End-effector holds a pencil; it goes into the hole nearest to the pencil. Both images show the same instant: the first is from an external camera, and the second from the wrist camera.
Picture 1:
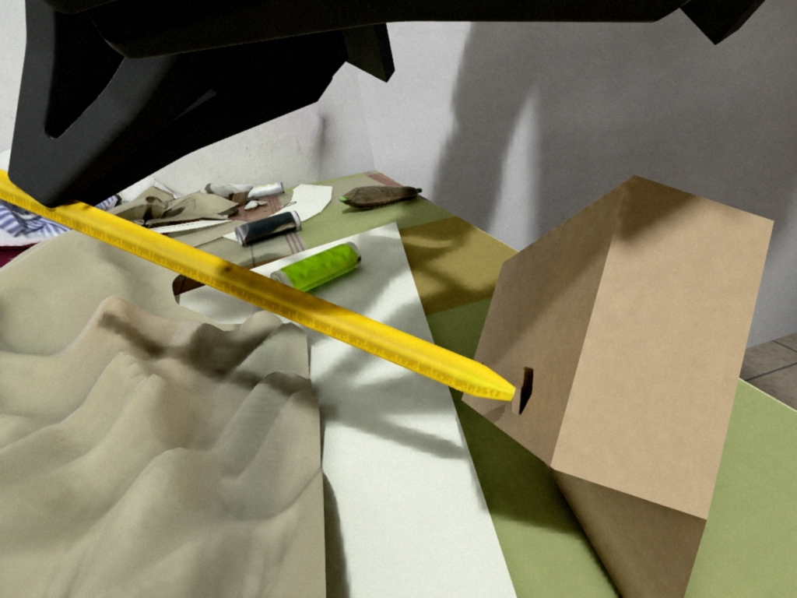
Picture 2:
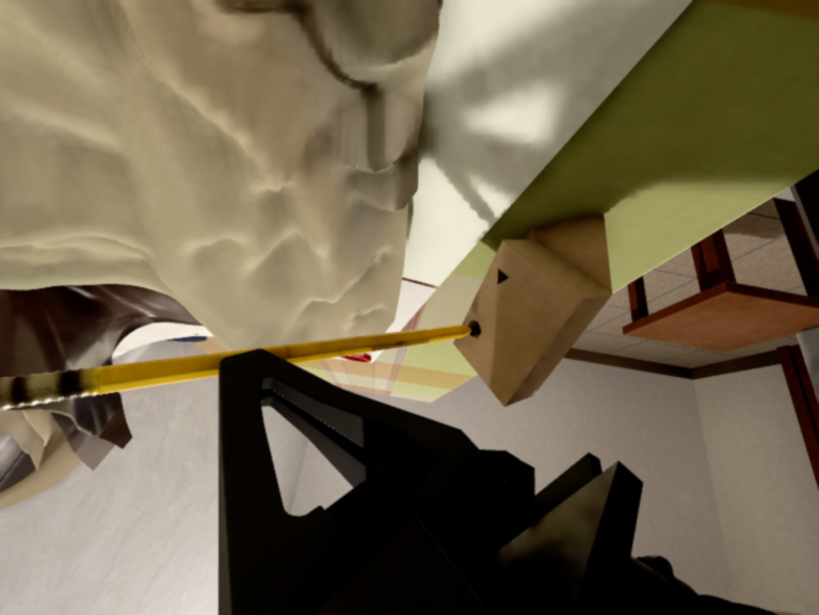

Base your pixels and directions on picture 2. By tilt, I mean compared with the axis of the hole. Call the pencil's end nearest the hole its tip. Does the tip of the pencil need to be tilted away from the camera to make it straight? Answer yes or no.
no

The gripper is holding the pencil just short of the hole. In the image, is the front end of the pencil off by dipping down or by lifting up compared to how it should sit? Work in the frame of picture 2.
down

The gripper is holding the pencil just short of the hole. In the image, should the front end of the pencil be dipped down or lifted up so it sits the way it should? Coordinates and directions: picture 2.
up

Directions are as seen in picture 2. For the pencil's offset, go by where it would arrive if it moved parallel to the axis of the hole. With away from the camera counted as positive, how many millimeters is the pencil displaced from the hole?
2.0 mm
